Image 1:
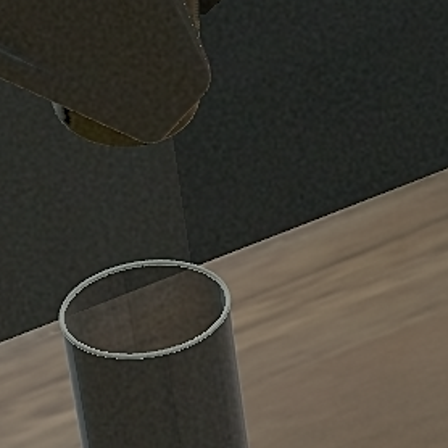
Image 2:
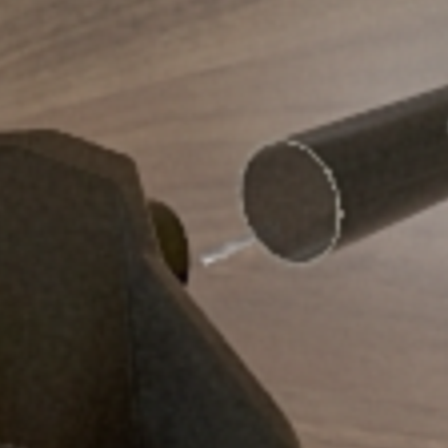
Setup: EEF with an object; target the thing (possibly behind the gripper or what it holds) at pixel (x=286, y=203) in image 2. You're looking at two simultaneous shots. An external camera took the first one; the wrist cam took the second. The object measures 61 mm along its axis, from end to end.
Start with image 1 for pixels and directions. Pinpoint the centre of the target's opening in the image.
(144, 307)

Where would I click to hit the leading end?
(125, 98)

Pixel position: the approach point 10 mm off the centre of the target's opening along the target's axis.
(132, 230)

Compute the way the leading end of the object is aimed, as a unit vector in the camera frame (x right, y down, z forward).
[0.00, 0.68, 0.73]

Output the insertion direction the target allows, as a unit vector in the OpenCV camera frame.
[0.12, 0.82, 0.56]

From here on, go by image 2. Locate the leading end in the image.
(151, 258)

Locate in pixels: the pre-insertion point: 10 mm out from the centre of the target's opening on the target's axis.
(240, 221)

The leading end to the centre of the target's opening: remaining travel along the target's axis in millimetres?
26 mm

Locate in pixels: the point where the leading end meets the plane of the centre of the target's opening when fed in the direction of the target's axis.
(278, 208)

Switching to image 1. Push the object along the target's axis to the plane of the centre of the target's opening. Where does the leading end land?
(156, 298)

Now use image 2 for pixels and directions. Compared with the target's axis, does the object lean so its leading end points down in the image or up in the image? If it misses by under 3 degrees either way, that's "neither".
down

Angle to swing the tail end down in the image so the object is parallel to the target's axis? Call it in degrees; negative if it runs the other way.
14

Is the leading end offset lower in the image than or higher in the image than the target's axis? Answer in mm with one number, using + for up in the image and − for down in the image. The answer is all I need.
0

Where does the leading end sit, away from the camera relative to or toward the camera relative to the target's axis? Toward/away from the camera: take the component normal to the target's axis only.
away

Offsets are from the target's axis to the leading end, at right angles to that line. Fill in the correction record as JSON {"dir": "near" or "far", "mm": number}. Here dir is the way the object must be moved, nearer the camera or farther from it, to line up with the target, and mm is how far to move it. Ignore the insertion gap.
{"dir": "near", "mm": 2}
